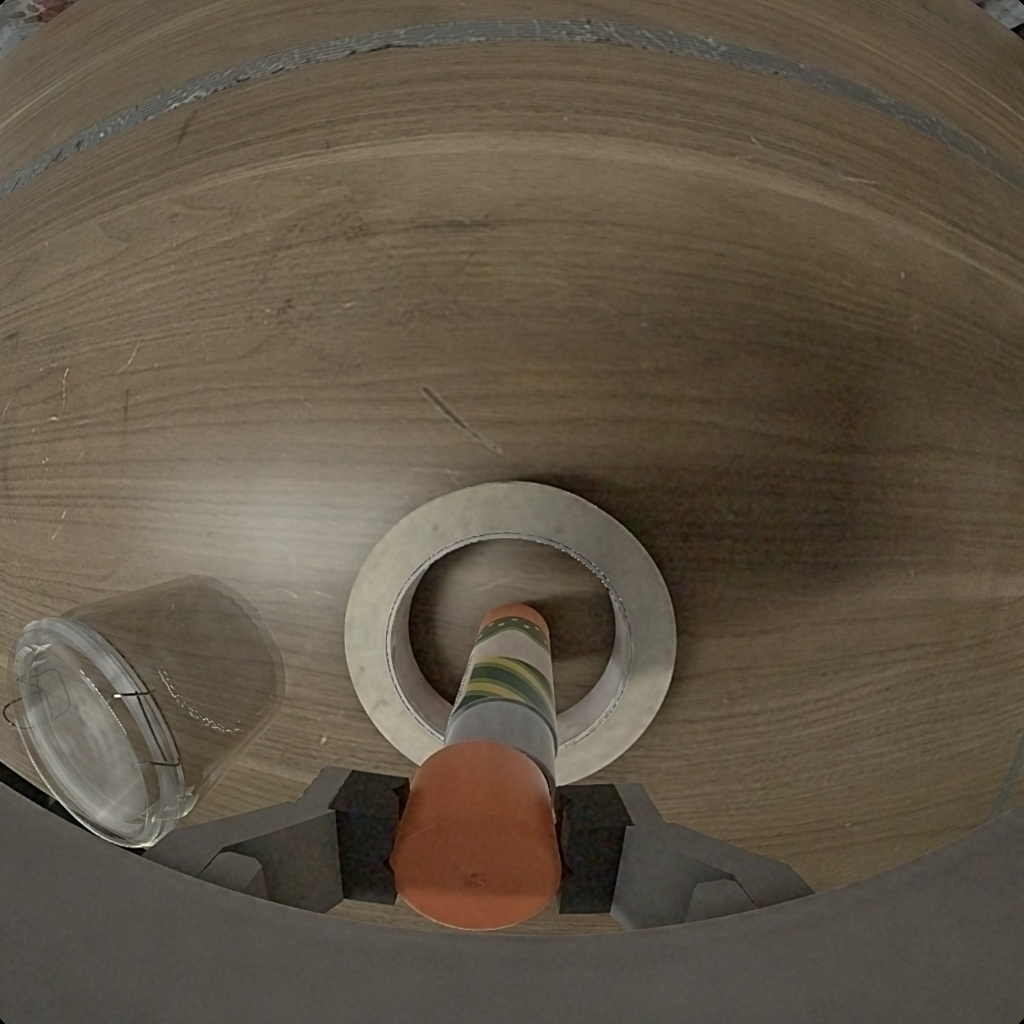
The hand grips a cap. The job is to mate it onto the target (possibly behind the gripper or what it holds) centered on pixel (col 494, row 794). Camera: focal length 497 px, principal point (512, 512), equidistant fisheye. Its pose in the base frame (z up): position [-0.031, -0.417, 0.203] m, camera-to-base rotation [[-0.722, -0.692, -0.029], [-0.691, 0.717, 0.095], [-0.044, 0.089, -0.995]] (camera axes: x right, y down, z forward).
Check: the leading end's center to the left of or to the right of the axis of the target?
Left
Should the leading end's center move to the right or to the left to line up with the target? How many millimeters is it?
2.7 mm right
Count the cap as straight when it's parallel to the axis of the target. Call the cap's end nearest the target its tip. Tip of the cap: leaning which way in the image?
Left
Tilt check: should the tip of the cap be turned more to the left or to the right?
right
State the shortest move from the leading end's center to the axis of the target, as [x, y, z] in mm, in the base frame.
[-2.4, -1.3, 0.0]
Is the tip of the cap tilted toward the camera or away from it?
away
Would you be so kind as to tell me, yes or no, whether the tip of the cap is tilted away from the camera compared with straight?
Yes
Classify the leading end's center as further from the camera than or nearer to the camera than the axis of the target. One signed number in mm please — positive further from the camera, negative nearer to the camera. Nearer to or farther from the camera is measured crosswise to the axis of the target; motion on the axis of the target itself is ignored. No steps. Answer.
-0.4
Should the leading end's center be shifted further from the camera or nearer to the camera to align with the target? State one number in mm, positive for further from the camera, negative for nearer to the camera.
0.4
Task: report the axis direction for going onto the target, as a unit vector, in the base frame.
[0.00, 0.00, -1.00]
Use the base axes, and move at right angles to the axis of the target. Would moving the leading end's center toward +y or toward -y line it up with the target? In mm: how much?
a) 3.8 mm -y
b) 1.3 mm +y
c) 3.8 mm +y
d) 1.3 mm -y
d
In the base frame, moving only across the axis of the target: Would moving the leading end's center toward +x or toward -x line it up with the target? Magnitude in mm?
2.4 mm -x
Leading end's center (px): (479, 798)
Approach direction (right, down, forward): [0.04, -0.09, 1.00]
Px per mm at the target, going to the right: 5.1
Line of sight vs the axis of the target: 38°
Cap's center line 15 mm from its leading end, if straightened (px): (471, 850)
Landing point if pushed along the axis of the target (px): (481, 791)
